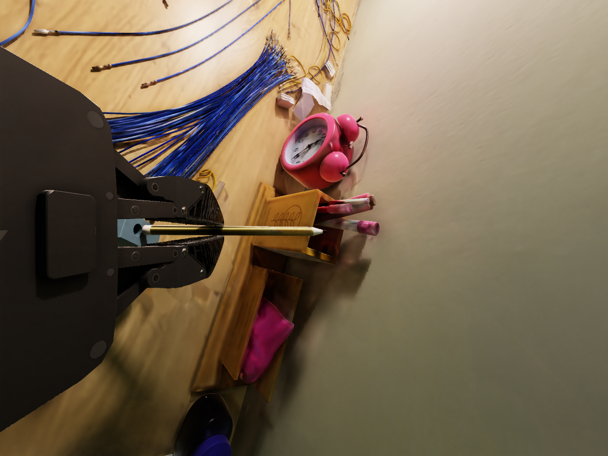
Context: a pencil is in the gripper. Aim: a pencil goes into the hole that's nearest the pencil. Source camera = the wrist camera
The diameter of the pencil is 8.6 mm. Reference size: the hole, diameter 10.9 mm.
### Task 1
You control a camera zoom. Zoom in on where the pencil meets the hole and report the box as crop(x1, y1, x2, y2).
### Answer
crop(100, 180, 200, 280)
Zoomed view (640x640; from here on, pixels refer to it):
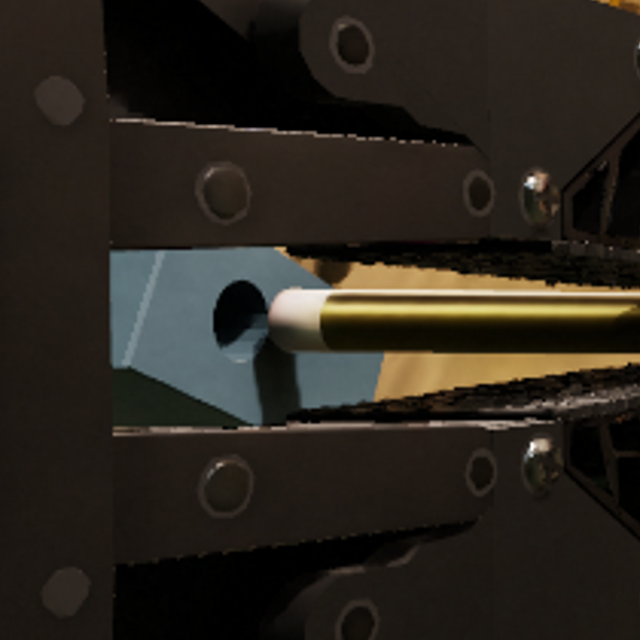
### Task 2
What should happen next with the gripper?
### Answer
Move the pencil 5.2 mm closer to the camera. Then guide it straight in.
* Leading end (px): (283, 320)
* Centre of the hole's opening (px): (241, 320)
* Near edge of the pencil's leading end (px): (262, 320)
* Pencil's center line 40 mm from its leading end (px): (592, 323)
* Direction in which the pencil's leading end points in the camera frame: [-0.99, -0.01, -0.12]
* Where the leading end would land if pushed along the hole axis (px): (267, 320)
